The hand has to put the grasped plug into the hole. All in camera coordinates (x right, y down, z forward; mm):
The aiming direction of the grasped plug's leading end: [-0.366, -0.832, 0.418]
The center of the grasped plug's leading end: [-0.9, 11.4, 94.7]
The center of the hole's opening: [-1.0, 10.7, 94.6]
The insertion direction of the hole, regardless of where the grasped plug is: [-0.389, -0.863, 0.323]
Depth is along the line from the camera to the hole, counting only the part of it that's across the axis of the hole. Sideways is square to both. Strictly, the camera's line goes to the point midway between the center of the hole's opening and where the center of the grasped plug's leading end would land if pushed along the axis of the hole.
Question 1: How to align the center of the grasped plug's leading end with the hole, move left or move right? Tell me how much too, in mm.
0 mm

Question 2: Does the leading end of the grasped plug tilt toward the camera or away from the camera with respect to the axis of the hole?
Away

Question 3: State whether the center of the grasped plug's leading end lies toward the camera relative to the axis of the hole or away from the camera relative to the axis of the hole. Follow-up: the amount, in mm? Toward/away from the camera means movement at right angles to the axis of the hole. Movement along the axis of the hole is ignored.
0 mm

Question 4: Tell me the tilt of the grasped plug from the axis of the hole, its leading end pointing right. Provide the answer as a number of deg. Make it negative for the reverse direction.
+1
